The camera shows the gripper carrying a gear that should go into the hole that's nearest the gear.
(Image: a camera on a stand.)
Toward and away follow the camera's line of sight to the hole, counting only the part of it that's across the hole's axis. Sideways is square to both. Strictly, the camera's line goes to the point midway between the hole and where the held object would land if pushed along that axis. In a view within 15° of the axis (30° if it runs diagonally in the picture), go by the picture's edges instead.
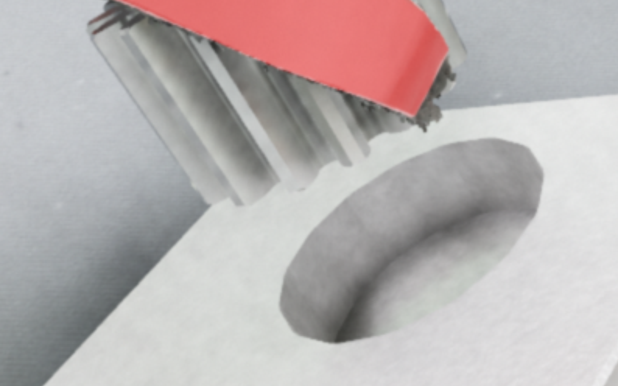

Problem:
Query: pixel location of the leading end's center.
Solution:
[331, 117]

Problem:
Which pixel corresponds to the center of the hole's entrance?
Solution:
[407, 232]

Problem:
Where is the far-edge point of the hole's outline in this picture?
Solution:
[371, 179]

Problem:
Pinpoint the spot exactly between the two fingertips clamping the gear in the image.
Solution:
[347, 71]

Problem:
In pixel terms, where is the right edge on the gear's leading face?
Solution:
[461, 42]

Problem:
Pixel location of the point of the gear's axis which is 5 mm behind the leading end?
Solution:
[313, 86]

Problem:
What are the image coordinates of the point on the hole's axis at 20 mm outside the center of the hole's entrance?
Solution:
[337, 127]

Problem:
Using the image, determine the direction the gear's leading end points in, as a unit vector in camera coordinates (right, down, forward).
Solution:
[0.40, 0.75, 0.53]

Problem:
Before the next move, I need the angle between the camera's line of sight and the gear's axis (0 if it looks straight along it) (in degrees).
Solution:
72°

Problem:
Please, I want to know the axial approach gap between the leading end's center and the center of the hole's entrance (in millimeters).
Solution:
21.9 mm

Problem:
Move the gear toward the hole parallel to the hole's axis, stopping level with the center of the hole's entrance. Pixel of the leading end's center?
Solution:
[408, 233]

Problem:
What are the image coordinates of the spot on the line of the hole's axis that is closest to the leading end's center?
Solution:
[330, 117]

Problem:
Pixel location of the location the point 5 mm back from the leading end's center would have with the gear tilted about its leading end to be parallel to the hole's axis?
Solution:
[311, 88]

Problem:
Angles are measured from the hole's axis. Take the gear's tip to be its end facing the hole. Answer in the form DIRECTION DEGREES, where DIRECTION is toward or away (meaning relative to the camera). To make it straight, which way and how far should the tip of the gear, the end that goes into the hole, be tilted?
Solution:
away 3

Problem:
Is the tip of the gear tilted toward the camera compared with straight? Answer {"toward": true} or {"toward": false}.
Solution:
{"toward": true}
